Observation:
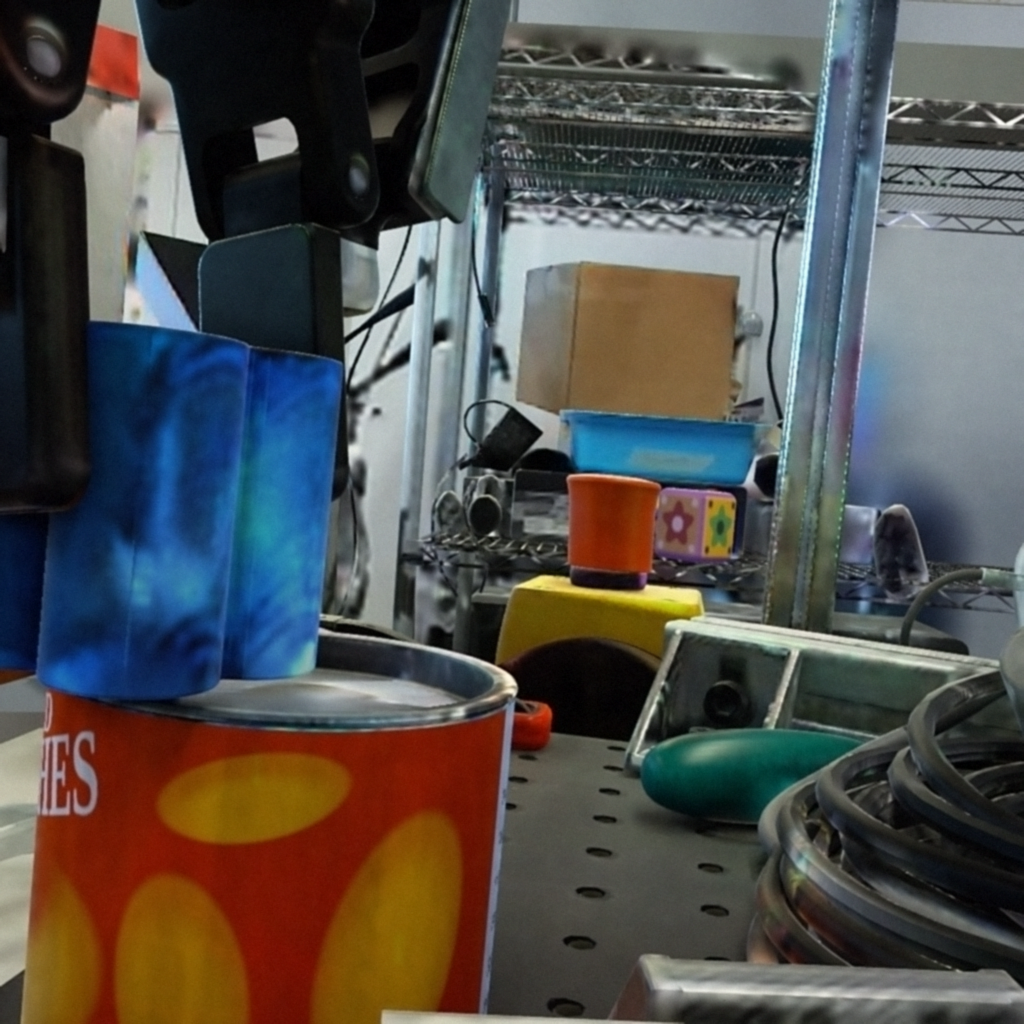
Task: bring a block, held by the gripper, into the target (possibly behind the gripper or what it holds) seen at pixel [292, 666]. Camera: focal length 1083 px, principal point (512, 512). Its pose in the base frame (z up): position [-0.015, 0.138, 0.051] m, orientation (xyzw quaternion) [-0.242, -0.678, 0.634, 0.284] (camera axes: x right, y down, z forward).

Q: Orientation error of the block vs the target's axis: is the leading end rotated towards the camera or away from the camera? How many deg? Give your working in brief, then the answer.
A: Leading end at (139, 659)
30 mm back along its center line: (159, 421)
If it were straight, that would be at (154, 421)
The difference has a component of 0.3 px towards the camera
At about 0.6 px/mm, that's 0.3 / 0.6 = 0.5 mm
Its upper end leans asin(0.5 / 30) = 1° that way, so its leading end points away from the camera
Answer: 1 degree away
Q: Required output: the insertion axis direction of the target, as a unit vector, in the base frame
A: [0.00, 0.00, -1.00]
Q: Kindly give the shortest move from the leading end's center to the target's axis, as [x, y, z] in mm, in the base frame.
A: [-24.1, -2.3, 0.0]
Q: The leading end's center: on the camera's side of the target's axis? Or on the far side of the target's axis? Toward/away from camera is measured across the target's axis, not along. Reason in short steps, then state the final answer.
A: Leading end at (139, 659), target at (292, 666)
Gap along the axis ≈ 3.0 mm
Pushed straight in, it lands at (137, 682)
Its miss has a component of 20.6 px towards the camera
Scale that way ≈ 1.49 px/mm
Offset = 20.6 / 1.49 = 13.8 mm
Answer: Camera's side
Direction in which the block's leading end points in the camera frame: [-0.10, 0.99, 0.05]
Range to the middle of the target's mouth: 15.9 cm
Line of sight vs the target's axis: 79 degrees
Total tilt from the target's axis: 1 degree
